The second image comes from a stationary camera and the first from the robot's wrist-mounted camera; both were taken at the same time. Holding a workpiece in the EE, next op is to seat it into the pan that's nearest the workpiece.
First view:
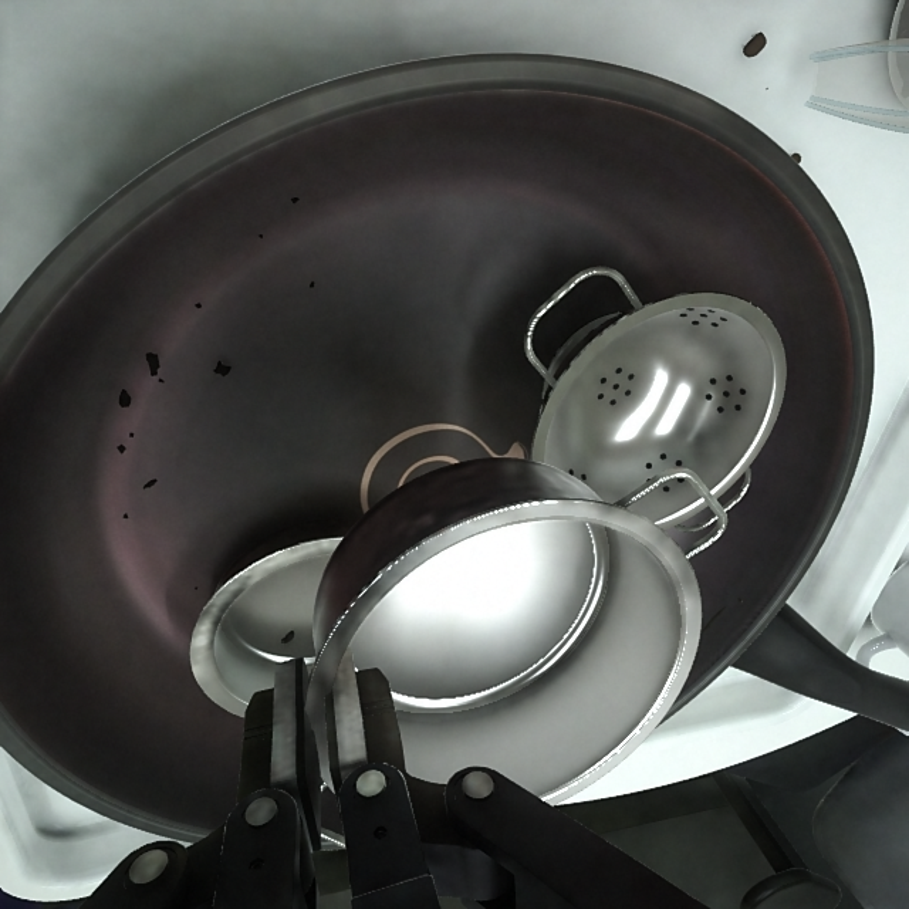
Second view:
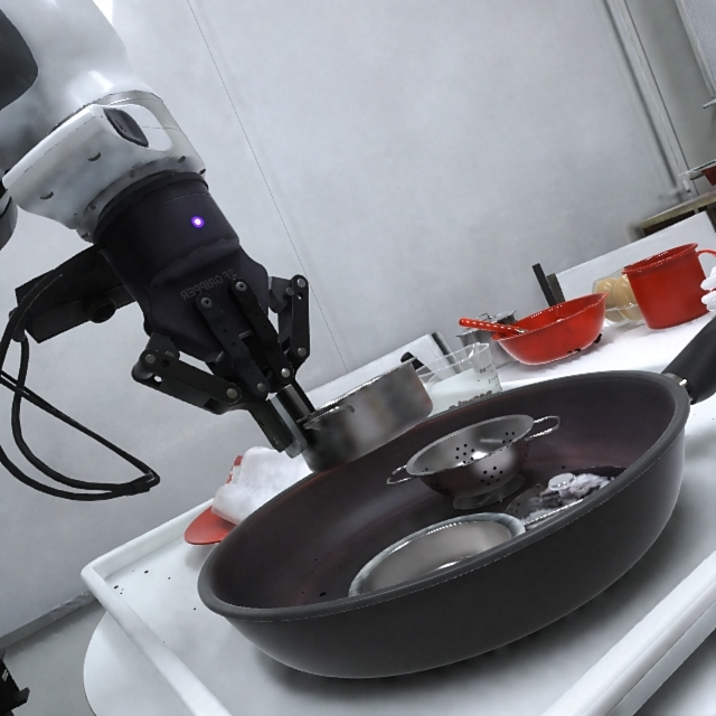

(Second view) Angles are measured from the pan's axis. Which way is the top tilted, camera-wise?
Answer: Away from the camera.
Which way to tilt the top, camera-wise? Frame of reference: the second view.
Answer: Toward the camera.
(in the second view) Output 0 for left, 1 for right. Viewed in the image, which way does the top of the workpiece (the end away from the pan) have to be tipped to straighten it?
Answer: 1
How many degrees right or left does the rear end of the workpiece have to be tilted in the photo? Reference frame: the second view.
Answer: 5° right.
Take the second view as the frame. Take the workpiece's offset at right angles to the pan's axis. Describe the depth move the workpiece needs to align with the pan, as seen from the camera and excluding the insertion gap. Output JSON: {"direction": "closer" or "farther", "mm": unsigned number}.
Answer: {"direction": "closer", "mm": 12.6}
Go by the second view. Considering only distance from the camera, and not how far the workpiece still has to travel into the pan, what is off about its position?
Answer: It is too far from the camera
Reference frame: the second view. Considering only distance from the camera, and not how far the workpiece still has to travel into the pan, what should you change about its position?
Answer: Move it closer to the camera
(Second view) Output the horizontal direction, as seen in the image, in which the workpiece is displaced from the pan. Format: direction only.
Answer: left
